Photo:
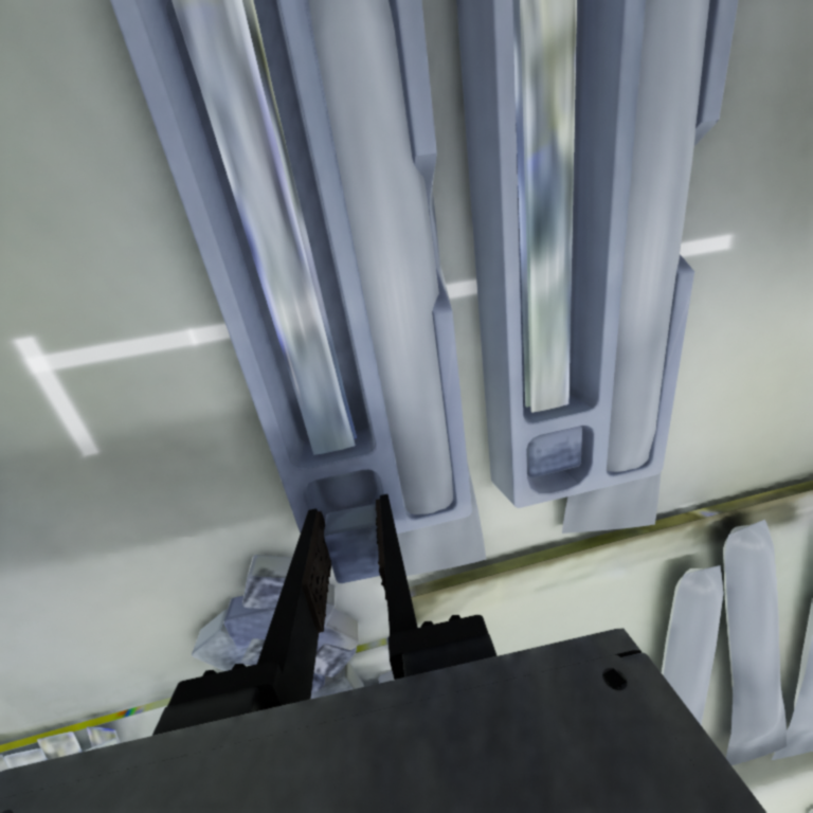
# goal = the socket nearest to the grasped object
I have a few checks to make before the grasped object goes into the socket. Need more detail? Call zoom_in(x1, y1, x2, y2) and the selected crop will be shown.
zoom_in(230, 430, 420, 620)
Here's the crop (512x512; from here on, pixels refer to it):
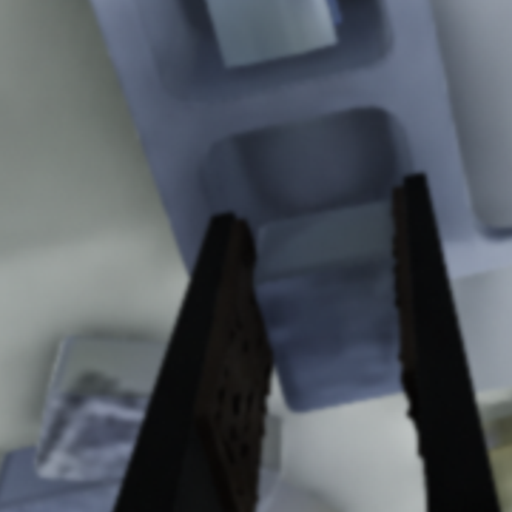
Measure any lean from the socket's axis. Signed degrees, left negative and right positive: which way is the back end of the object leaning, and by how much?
-3°
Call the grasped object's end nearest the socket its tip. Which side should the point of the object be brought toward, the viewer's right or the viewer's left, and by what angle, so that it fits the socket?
The viewer's left, 3°
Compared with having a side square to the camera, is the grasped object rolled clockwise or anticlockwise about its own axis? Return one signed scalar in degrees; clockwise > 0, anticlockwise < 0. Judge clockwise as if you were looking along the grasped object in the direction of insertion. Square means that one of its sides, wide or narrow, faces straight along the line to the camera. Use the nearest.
-12
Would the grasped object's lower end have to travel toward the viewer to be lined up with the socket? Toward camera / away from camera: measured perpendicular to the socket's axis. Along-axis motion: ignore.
Yes
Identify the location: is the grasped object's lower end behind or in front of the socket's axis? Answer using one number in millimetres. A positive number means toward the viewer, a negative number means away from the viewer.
-15
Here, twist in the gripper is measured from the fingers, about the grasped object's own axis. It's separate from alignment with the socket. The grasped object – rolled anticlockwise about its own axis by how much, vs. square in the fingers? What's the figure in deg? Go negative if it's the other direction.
-1
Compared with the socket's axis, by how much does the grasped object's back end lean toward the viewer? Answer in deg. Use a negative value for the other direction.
0
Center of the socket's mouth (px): (315, 201)
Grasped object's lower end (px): (345, 272)
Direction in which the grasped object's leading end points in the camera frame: [-0.11, -0.38, 0.92]
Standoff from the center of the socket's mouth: 3 mm
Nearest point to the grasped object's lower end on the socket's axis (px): (316, 210)
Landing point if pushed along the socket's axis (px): (345, 262)
